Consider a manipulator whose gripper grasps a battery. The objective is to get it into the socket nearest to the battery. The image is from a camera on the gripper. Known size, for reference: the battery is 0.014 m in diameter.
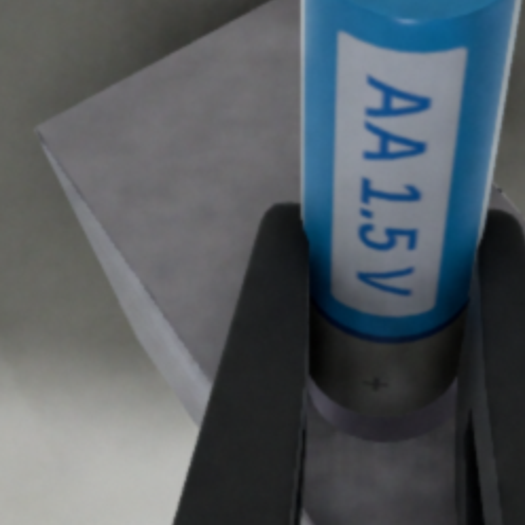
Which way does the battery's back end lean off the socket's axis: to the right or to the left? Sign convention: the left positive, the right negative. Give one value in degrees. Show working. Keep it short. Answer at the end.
Leading end at [382, 357]
30 mm back along its center line: [399, 141]
If it were straight, that would be at [328, 144]
The difference has a component of 69.5 px to the right
At about 13.89 px/mm, that's 69.5 / 13.89 = 5.0 mm
Its back end leans asin(5.0 / 30) = 10° that way, so its leading end points to the left
So: -10
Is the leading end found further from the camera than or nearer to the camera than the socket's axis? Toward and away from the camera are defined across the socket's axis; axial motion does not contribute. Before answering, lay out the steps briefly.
Leading end at [382, 357], socket at [391, 366]
Gap along the axis ≈ 4.9 mm
Pushed straight in, it lands at [389, 384]
Its miss has a component of 17.7 px nearer to the camera
Scale that way ≈ 9.43 px/mm
Offset = 17.7 / 9.43 = 1.9 mm
So: nearer
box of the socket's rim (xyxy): [306, 293, 477, 442]
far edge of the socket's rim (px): [374, 296]
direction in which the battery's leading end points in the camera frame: [-0.11, 0.53, 0.84]
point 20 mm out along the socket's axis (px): [361, 240]
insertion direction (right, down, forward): [0.06, 0.52, 0.85]
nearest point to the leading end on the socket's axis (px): [385, 338]
